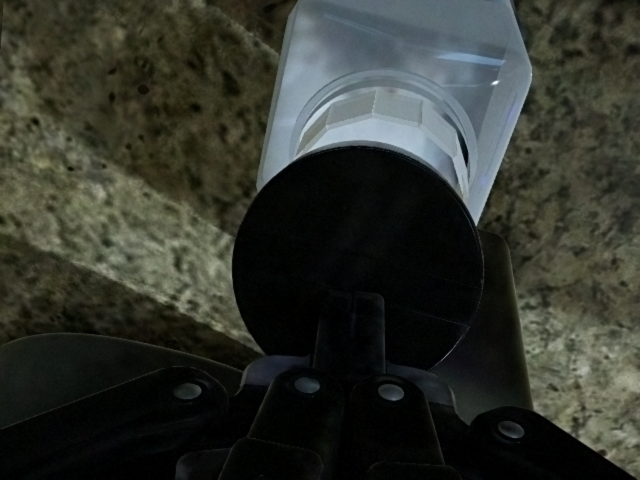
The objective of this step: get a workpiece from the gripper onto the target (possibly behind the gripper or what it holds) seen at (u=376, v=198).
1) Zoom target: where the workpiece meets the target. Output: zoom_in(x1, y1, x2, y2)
zoom_in(230, 40, 590, 400)
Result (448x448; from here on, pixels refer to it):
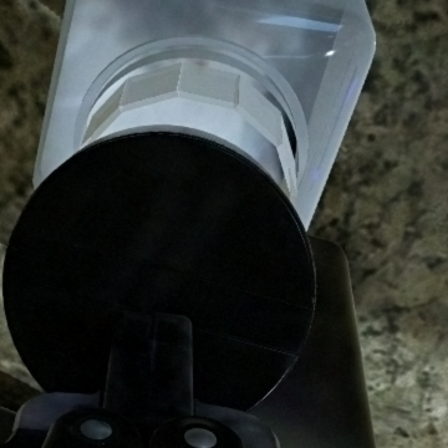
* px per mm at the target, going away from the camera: 4.1
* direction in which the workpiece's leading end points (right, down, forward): [0.08, -0.19, 0.98]
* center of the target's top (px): (182, 197)
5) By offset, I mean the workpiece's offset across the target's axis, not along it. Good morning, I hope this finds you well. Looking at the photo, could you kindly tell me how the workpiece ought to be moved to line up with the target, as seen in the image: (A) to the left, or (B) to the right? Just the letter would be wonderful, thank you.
B
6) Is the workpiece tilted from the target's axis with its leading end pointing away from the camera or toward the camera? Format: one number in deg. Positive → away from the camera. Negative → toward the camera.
+20
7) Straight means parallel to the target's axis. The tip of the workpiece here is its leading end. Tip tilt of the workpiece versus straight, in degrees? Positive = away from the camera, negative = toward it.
+20°
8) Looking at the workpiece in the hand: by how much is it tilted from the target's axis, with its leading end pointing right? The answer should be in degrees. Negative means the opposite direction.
0
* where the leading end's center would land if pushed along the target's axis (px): (170, 203)
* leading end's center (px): (160, 266)
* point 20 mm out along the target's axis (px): (175, 243)
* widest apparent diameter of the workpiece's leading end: 282 px
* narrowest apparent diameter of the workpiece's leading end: 275 px
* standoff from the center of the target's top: 26.3 mm
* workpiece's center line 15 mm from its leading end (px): (157, 283)
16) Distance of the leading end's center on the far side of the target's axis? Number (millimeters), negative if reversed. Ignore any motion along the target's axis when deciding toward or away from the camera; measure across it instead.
+1.9
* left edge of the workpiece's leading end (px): (21, 244)
